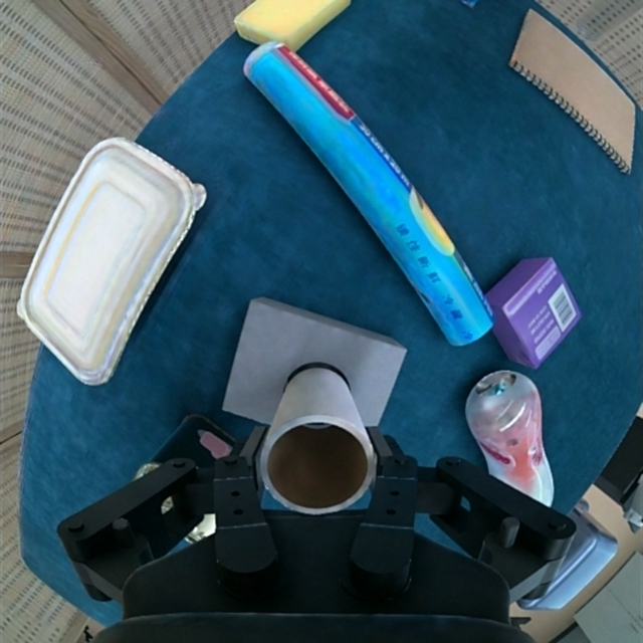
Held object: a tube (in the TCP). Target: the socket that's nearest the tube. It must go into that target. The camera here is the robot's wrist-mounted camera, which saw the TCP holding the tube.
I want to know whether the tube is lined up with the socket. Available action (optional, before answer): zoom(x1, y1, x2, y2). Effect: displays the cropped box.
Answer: zoom(200, 300, 430, 530)
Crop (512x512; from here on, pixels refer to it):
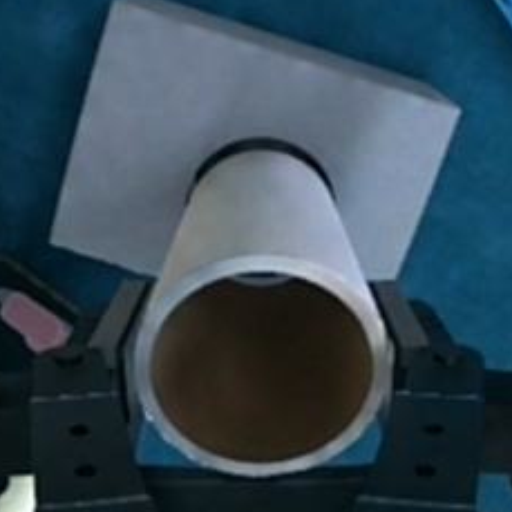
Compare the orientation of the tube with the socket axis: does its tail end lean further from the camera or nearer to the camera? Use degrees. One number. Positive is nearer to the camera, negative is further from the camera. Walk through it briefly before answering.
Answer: Leading end at [260, 224]
50 mm back along its center line: [261, 282]
If it were straight, that would be at [261, 299]
The difference has a component of 16.3 px nearer to the camera
At about 3.66 px/mm, that's 16.3 / 3.66 = 4.5 mm
Its tail end leans asin(4.5 / 50) = 5° that way, so its leading end points further from the camera
=> 5
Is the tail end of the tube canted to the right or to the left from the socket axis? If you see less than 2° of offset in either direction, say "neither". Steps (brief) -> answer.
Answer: Leading end at [260, 224]
50 mm back along its center line: [261, 282]
If it were straight, that would be at [261, 299]
The difference has a component of 0.1 px to the left
At about 4.18 px/mm, that's 0.1 / 4.18 = 0.0 mm
Its tail end leans asin(0.0 / 50) = 0° that way
=> neither
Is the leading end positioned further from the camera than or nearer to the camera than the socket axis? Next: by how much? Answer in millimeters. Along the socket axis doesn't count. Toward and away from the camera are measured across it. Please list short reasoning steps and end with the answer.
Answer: Leading end at [260, 224], socket at [260, 210]
Gap along the axis ≈ 4.7 mm
Pushed straight in, it lands at [260, 219]
Its miss has a component of 9.3 px further from the camera
Scale that way ≈ 2.96 px/mm
Offset = 9.3 / 2.96 = 3.1 mm
=> further, 3.1 mm
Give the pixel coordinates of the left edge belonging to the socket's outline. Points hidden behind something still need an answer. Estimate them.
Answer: [184, 209]
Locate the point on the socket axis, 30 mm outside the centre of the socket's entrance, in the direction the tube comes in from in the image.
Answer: [260, 247]
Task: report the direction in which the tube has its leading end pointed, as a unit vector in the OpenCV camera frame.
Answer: [-0.01, -0.03, 1.00]
